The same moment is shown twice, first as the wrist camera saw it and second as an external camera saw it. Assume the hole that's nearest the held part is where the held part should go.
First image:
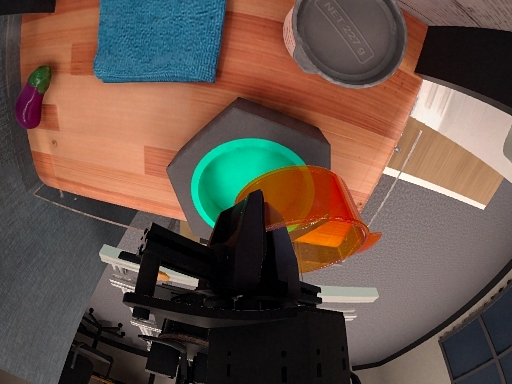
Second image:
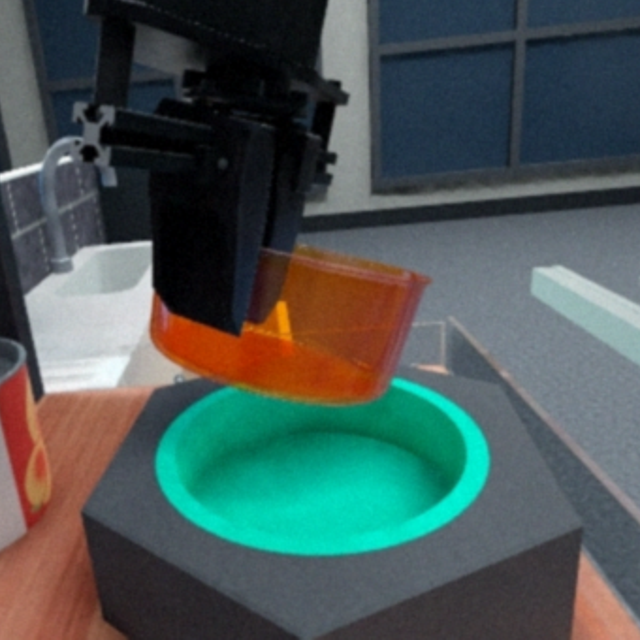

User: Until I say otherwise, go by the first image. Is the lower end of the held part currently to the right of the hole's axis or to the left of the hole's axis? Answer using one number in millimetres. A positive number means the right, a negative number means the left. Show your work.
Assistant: Leading end at (290, 201), hole at (252, 197)
Gap along the axis ≈ 13.8 mm
Pushed straight in, it lands at (288, 190)
Its miss has a component of 36.8 px to the right
Scale that way ≈ 1.35 px/mm
Offset = 36.8 / 1.35 = 27.3 mm
=> +27.3

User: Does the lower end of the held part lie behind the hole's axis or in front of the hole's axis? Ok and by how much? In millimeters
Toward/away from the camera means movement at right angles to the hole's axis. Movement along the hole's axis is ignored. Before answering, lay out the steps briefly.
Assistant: The first image: leading end at (290, 201), hole at (252, 197)
The second image: leading end at (266, 363), hole at (315, 438)
Let g be the gap along the axis, d the offset away from the first image's camera, and s the offset to the right in the first image
s ≈ 27.3 mm
In the first image it looks 1.5 mm out along the axis: 0.59 g + 0.8 d - 0.11 s = 1.5
In the second image it looks 24.1 mm out along the axis: 0.85 g + 0.2 d + 0.49 s = 24.1
Solving: g = 13.7 mm, d = -4.4 mm
=> in front, 4.4 mm

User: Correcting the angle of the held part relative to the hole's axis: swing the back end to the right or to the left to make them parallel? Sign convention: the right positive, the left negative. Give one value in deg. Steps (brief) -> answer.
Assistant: Leading end at (290, 201)
30 mm back along its center line: (298, 241)
If it were straight, that would be at (296, 232)
The difference has a component of 3.1 px to the right
At about 1.64 px/mm, that's 3.1 / 1.64 = 1.9 mm
Its back end leans asin(1.9 / 30) = 4° that way, so its leading end points to the left
=> -4

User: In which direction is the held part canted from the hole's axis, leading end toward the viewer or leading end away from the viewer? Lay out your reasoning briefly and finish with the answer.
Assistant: Leading end at (290, 201)
30 mm back along its center line: (298, 241)
If it were straight, that would be at (296, 232)
The difference has a component of 11.5 px away from the viewer
At about 1.15 px/mm, that's 11.5 / 1.15 = 10.0 mm
Its back end leans asin(10.0 / 30) = 19° that way, so its leading end points toward the viewer
=> toward
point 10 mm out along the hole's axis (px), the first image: (252, 205)
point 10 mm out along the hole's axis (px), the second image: (313, 408)
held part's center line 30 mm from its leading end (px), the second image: (286, 274)
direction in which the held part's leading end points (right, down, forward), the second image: [-0.21, 0.97, 0.16]
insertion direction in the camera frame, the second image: [0.10, 0.95, 0.31]
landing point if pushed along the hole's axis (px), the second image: (269, 401)

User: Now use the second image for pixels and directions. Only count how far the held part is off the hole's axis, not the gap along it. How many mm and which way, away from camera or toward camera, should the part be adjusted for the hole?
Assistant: 24.2 mm toward the camera.

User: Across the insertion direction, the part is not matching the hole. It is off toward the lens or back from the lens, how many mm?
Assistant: Back from the lens, 24.2 mm.
